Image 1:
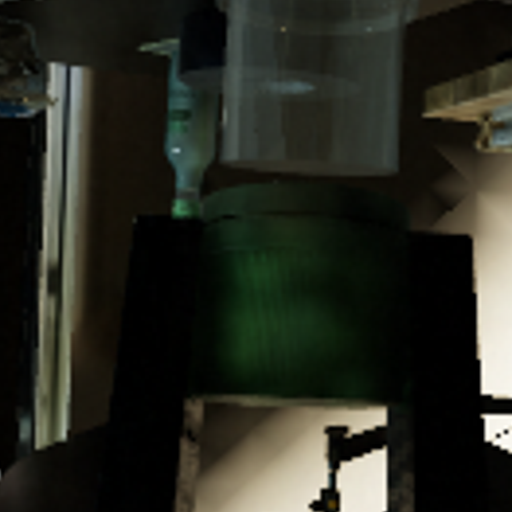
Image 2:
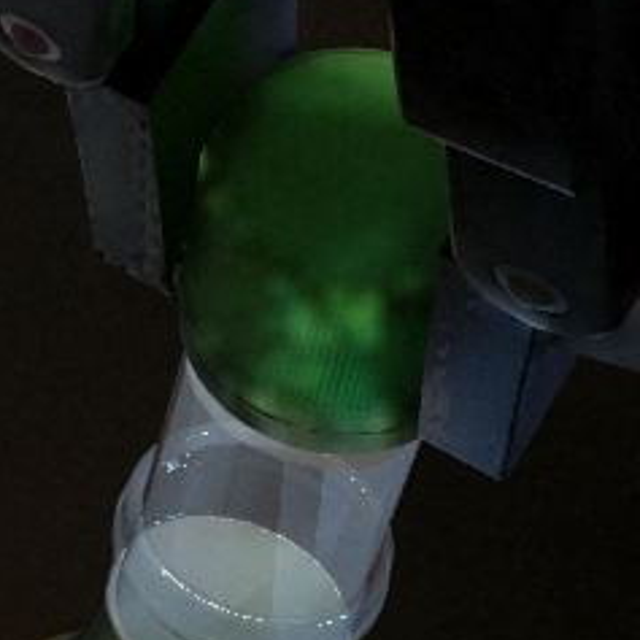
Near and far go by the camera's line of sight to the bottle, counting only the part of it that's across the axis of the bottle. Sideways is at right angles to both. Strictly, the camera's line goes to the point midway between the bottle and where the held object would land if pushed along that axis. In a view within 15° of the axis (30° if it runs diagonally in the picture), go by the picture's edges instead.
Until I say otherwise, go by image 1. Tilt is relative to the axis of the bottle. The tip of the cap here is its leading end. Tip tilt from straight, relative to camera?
14° away from the camera.
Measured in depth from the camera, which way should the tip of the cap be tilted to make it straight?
Toward the camera
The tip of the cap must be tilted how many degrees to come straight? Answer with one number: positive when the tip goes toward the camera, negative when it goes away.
+14°
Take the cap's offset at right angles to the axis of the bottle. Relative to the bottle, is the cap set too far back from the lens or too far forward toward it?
Too far back from the lens, 1.3 mm.
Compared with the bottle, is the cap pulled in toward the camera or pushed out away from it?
Pushed out
